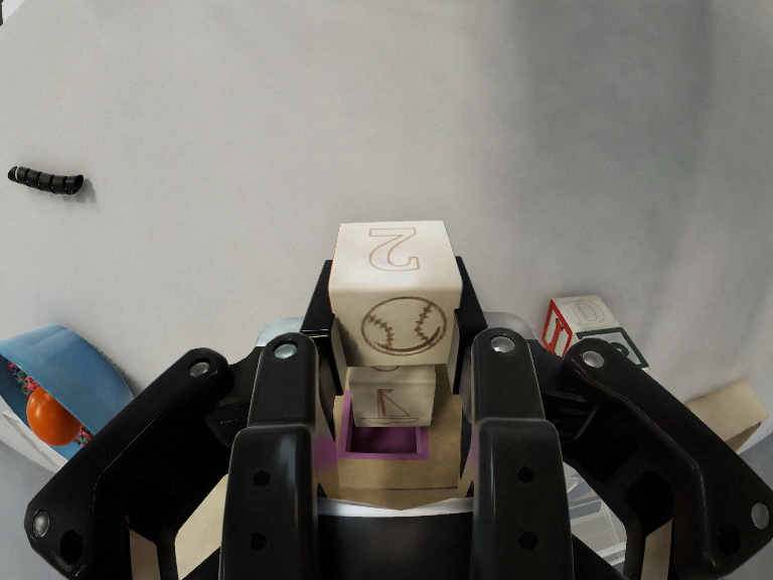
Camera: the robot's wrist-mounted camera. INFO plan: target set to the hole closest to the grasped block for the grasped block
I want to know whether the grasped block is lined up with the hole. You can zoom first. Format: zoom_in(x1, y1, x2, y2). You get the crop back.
zoom_in(220, 150, 560, 490)
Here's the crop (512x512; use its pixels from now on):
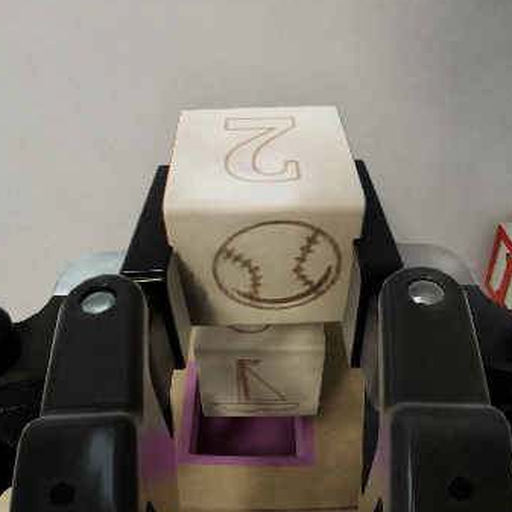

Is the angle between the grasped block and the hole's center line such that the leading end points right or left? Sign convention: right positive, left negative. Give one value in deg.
2

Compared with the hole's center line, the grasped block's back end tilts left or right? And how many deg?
left, 2°

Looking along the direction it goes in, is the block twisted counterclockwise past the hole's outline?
Yes.

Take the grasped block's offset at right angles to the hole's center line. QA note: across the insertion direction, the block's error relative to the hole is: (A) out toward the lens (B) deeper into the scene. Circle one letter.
A

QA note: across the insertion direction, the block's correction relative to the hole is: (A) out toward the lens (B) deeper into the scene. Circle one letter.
B

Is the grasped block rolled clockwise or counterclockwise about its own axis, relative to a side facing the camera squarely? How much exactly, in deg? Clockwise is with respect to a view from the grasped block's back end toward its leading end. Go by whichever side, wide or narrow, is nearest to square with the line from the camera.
counterclockwise, 1°

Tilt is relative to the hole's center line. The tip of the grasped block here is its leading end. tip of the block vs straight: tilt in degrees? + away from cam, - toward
+7°

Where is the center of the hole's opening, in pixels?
(246, 410)

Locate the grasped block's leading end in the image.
(263, 269)

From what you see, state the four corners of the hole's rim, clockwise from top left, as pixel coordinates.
(197, 368), (298, 369), (303, 456), (188, 454)

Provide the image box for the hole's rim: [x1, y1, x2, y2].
[188, 368, 303, 456]

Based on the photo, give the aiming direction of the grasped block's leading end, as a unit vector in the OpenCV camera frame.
[0.03, 0.76, 0.65]

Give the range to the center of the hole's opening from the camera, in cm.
15.0 cm

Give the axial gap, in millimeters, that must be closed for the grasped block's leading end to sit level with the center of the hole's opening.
56.7 mm

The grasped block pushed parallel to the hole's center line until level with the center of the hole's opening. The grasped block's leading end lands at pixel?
(257, 420)

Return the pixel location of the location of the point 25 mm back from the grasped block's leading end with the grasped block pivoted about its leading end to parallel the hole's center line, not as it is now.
(267, 161)

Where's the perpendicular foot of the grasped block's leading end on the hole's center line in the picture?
(248, 258)
